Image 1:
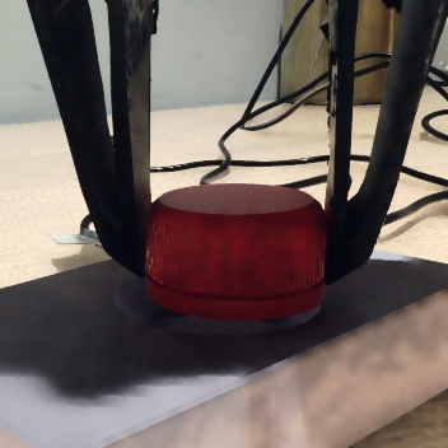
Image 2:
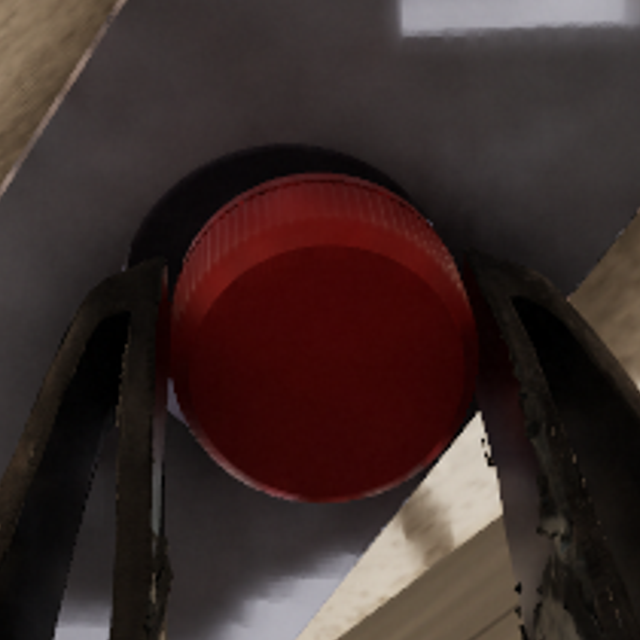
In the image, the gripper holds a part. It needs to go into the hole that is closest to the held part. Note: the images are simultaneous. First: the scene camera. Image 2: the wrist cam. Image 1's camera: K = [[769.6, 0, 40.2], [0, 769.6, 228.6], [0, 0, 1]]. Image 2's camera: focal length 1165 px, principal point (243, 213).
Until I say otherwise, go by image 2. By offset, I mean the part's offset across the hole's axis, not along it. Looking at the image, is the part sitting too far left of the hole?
No
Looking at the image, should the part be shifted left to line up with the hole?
Yes
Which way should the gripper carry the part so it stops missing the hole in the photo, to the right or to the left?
It should carry it to the left.
